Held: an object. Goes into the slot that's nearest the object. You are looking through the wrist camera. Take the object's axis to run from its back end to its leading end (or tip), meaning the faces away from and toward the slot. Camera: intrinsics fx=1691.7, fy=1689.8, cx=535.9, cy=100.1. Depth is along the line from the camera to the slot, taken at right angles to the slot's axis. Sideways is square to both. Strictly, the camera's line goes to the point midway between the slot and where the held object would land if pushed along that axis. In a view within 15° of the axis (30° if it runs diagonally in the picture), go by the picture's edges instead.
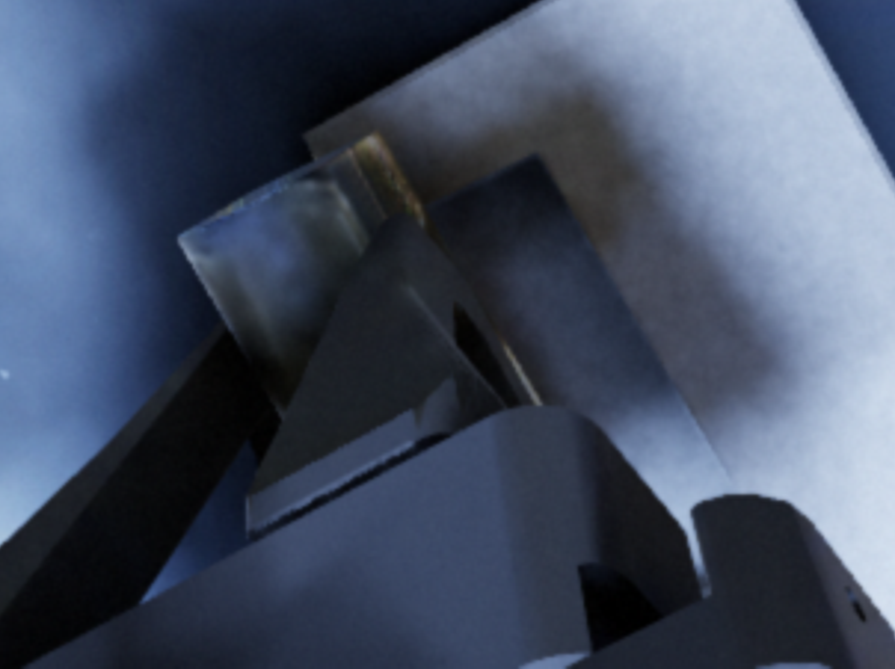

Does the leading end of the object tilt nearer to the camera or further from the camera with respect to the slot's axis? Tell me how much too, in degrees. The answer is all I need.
3° nearer

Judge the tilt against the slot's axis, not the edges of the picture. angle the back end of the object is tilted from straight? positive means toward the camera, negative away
-3°

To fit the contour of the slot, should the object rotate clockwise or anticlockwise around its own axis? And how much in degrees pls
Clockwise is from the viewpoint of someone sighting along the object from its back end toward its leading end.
0°

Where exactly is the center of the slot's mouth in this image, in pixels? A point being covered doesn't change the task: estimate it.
[593, 397]

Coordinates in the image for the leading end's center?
[441, 368]

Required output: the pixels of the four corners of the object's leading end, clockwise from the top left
[254, 192], [384, 119], [628, 545], [496, 610]

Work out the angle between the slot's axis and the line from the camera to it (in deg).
15

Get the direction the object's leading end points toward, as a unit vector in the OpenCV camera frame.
[0.14, -0.13, 0.98]

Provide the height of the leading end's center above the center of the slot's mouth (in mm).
2.6

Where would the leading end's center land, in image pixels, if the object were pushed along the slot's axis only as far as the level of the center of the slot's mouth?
[444, 363]

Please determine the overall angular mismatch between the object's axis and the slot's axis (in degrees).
3
